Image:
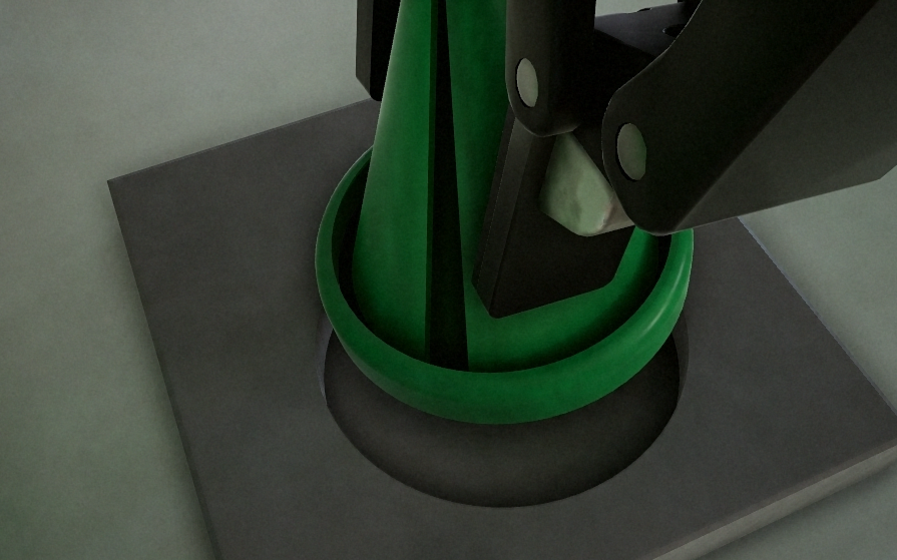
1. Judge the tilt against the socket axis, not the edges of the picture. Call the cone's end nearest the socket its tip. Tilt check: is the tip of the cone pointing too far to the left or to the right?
right
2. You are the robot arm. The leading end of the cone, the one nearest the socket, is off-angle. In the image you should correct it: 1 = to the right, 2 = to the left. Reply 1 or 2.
2
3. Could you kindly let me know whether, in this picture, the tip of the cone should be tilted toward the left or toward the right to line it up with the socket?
The tip should be tilted toward the left.
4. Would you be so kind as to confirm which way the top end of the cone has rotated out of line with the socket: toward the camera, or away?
Toward
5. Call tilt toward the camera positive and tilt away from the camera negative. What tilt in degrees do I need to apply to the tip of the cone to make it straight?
+2°
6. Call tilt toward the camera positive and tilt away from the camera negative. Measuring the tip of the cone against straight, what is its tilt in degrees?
-2°
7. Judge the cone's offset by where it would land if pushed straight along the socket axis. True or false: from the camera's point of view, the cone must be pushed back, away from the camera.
False
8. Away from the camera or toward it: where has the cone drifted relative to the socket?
Away from it
